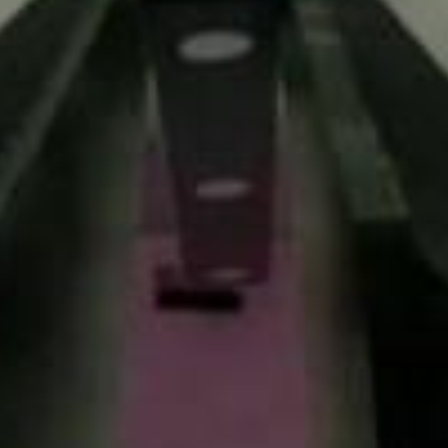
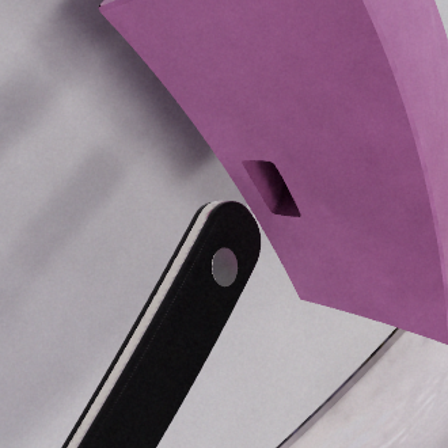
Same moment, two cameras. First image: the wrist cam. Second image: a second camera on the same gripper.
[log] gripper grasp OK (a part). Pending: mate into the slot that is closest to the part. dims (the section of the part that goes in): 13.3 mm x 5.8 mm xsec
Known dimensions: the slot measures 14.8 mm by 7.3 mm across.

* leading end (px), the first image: (226, 274)
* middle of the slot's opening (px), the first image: (197, 288)
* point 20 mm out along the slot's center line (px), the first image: (194, 260)
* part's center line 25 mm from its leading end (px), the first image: (224, 234)
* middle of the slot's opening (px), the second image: (272, 189)
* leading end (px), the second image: (241, 210)
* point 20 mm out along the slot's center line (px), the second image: (231, 271)
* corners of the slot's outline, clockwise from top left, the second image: (239, 160), (273, 160), (303, 218), (271, 214)
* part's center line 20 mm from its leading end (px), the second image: (192, 302)
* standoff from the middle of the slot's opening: 10 mm
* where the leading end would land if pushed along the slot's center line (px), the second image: (260, 170)
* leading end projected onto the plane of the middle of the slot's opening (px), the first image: (227, 288)

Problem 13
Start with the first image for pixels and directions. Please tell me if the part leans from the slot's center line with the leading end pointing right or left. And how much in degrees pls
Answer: 0 degrees

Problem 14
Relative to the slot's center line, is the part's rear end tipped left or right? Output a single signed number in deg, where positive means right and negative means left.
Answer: 0

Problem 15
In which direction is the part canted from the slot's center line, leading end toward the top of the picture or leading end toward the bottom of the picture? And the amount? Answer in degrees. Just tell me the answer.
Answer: 0 degrees

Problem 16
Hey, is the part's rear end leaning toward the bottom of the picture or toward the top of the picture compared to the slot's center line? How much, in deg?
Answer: 0 degrees

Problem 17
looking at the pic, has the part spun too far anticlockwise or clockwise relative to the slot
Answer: anticlockwise

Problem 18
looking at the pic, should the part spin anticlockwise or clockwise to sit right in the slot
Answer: clockwise

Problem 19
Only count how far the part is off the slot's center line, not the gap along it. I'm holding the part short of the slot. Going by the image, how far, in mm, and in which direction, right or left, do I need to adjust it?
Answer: 5 mm, left
